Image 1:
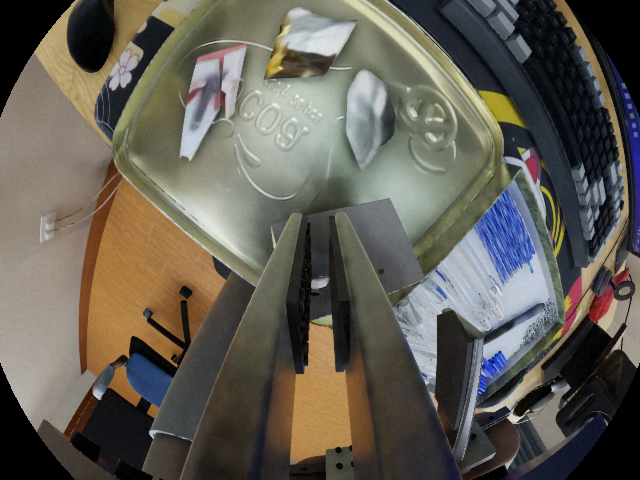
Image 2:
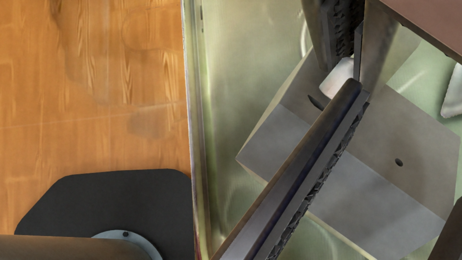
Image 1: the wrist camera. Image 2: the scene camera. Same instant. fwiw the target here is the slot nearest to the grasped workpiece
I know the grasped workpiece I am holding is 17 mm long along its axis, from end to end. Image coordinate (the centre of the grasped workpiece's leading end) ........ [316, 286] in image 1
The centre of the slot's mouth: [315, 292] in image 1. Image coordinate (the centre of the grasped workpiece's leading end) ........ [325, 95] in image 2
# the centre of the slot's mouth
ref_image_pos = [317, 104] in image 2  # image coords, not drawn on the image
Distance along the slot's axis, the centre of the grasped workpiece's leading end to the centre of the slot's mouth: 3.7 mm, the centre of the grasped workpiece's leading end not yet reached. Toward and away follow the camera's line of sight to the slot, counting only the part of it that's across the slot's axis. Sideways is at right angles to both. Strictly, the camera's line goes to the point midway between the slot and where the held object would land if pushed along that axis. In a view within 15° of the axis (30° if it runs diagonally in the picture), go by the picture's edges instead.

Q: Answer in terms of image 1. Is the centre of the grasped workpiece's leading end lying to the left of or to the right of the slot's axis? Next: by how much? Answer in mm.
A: 0 mm
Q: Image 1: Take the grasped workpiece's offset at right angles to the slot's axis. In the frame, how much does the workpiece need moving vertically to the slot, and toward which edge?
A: 2 mm, toward the bottom edge
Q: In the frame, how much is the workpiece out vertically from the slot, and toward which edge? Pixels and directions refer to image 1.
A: 2 mm, toward the top edge
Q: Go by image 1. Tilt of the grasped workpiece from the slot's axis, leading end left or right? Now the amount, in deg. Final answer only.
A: Right, 1°
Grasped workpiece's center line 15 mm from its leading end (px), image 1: [321, 279]
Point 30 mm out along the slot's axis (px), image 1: [327, 277]
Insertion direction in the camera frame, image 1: [-0.14, 0.37, 0.92]
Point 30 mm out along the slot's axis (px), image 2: [374, 38]
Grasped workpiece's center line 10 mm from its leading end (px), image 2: [343, 74]
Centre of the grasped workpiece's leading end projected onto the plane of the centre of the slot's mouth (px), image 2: [319, 102]
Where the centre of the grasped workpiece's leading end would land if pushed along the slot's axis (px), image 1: [315, 288]
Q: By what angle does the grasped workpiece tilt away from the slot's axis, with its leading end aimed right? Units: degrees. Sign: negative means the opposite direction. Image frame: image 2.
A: 1
